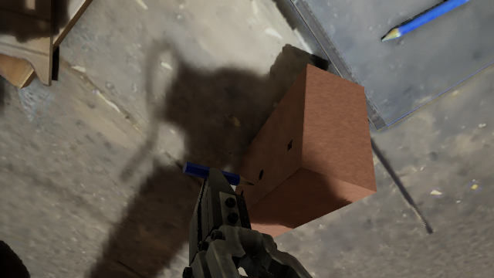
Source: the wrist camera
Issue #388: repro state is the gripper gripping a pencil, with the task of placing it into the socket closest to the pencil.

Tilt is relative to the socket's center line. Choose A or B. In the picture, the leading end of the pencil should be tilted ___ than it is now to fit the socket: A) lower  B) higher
A

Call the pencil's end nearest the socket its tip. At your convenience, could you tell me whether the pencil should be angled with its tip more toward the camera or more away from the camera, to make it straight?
Toward

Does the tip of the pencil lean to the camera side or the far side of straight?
It leans to the far side, by 15°.

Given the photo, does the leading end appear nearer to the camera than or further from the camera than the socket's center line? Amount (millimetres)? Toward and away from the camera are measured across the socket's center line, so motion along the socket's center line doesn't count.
Can't tell exactly from this view: somewhere between 4 mm nearer and 7 mm further. A closer look or another angle would help.
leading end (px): (253, 184)
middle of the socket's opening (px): (260, 174)
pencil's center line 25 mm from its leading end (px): (222, 176)
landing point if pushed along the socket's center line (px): (256, 185)
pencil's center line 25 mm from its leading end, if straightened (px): (221, 174)
